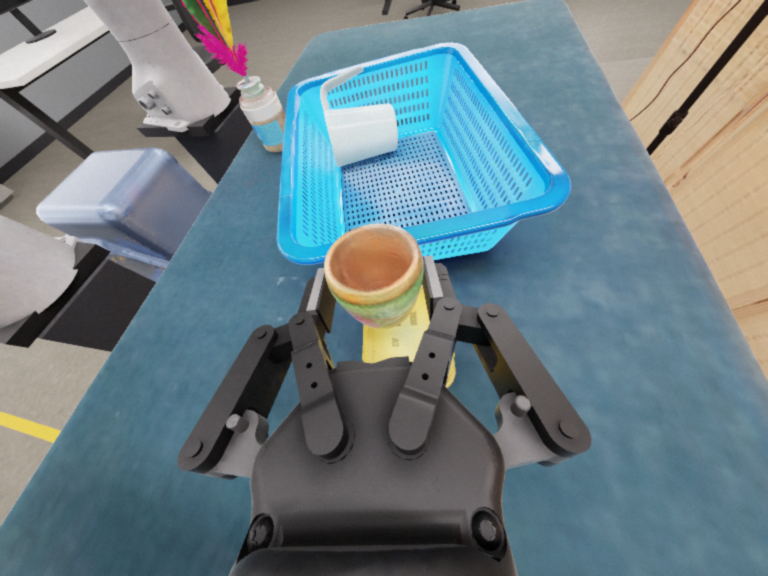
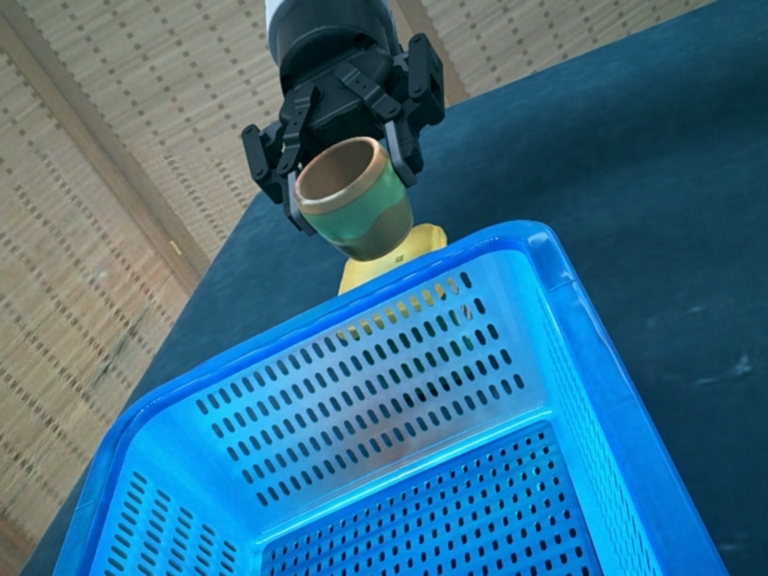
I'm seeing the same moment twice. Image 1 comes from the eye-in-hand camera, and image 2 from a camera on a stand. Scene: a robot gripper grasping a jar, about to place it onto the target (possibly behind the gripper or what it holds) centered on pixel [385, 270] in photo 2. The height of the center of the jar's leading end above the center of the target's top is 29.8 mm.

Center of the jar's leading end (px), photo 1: (383,303)
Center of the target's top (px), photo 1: (405,332)
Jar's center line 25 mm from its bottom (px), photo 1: (378,283)
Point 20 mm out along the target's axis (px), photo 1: (404,324)
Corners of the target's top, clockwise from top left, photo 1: (367,289), (440,284), (454,385), (365,387)
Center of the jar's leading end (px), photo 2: (380,235)
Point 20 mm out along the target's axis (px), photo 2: (369,245)
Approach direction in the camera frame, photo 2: [0.47, 0.76, 0.45]
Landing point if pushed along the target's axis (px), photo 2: (403,274)
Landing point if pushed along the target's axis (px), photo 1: (388,316)
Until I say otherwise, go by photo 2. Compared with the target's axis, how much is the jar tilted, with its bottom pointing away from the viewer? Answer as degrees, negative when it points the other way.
8
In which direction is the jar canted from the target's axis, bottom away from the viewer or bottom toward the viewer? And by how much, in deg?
8 degrees away
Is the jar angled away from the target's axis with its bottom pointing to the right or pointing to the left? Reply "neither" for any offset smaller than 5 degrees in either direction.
neither
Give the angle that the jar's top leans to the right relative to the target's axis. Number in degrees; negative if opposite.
-3
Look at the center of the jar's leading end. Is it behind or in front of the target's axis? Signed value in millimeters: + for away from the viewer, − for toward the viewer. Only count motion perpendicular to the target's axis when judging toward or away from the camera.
-18.2
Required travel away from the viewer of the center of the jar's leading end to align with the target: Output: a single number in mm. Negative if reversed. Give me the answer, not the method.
18.2
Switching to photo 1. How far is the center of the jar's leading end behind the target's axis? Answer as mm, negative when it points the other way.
17.3
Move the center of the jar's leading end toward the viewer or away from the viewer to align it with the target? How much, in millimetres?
17.3 mm toward
